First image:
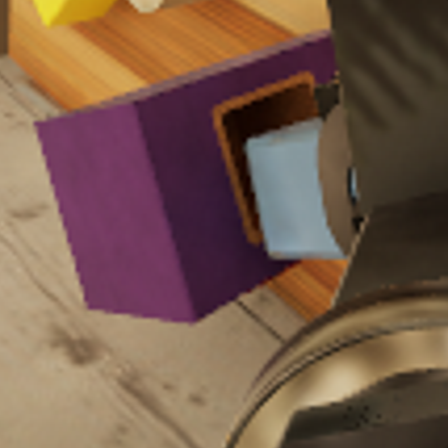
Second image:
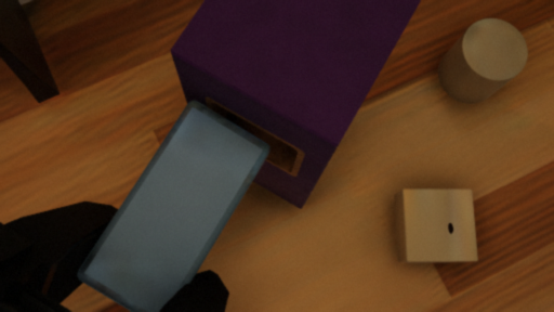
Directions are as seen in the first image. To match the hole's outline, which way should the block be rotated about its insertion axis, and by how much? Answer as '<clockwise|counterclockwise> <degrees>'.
counterclockwise 5.6

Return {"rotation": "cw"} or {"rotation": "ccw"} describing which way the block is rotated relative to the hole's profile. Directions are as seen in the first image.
{"rotation": "cw"}

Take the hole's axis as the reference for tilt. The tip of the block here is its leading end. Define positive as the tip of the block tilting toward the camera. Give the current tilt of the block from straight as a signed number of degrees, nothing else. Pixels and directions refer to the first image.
3.3

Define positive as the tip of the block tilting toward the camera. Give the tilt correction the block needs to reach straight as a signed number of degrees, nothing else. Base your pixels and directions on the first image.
-3.3

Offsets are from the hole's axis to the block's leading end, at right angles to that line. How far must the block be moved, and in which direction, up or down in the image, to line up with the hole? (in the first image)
8 mm up
